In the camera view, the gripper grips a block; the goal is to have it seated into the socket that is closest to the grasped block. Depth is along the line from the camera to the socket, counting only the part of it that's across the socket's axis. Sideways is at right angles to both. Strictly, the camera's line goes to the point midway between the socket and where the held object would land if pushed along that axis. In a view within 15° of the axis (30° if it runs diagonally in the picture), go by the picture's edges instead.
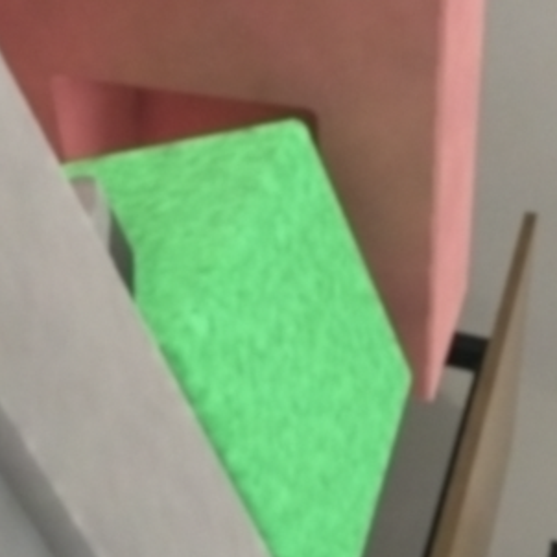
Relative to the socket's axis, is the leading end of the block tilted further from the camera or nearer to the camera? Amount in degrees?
1 degree further

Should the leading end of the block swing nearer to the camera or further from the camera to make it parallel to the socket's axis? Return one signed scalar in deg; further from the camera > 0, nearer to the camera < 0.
-1

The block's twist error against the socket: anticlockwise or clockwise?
The twist error is anticlockwise.

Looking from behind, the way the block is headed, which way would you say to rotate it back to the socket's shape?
Clockwise.

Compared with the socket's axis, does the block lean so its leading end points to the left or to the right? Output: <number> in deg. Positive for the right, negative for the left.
-2

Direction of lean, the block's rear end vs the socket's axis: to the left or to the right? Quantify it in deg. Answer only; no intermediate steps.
2 degrees right

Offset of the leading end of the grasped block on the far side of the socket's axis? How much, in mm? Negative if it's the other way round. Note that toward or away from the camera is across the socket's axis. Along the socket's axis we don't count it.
-11

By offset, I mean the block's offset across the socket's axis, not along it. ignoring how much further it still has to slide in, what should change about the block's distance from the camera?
make it farther
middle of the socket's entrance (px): [189, 209]
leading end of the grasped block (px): [220, 268]
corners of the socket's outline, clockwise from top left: [48, 74], [317, 109], [325, 340], [90, 285]
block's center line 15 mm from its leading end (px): [191, 321]
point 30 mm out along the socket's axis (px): [126, 300]
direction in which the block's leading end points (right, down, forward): [0.40, -0.52, 0.75]
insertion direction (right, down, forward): [0.43, -0.52, 0.74]
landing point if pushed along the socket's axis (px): [258, 206]
